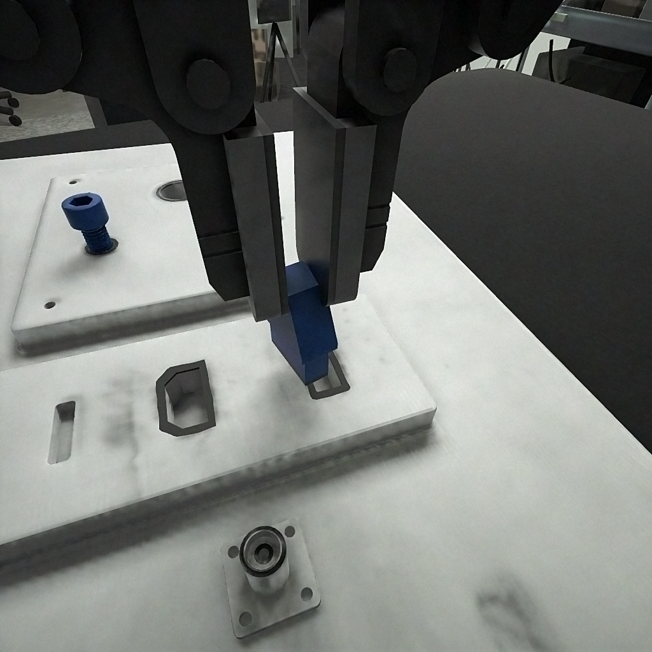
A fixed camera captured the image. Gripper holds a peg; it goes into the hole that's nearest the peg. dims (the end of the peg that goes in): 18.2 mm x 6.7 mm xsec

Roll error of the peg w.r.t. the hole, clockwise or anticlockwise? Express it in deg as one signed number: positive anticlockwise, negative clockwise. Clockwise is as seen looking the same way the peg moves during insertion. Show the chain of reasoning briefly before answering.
Across its lower end, its midline runs from (287, 362) to (309, 352)
Matched to the hole, that would run from (286, 360) to (311, 354)
So it's rolled about 13° anticlockwise
=> 13
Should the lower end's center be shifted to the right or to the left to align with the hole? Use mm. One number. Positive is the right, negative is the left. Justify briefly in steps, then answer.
Lower end at (298, 357), hole at (318, 362)
Gap along the axis ≈ 7.7 mm
Pushed straight in, it lands at (299, 375)
Its miss has a component of 18.9 px to the left
Scale that way ≈ 3.57 px/mm
Offset = 18.9 / 3.57 = 5.3 mm
=> 5.3
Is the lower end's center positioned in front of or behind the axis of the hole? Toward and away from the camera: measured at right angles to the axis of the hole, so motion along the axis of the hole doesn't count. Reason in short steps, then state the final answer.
Lower end at (298, 357), hole at (318, 362)
Gap along the axis ≈ 7.7 mm
Pushed straight in, it lands at (299, 375)
Its miss has a component of 12.6 px toward the viewer
Scale that way ≈ 2.79 px/mm
Offset = 12.6 / 2.79 = 4.5 mm
=> in front
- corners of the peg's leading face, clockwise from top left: (271, 340), (293, 331), (328, 374), (305, 386)
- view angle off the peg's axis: 42°
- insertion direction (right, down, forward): [-0.03, 0.71, 0.71]
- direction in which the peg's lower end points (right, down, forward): [-0.02, 0.72, 0.69]
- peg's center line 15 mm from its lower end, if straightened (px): (297, 315)
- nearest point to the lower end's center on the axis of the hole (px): (318, 344)
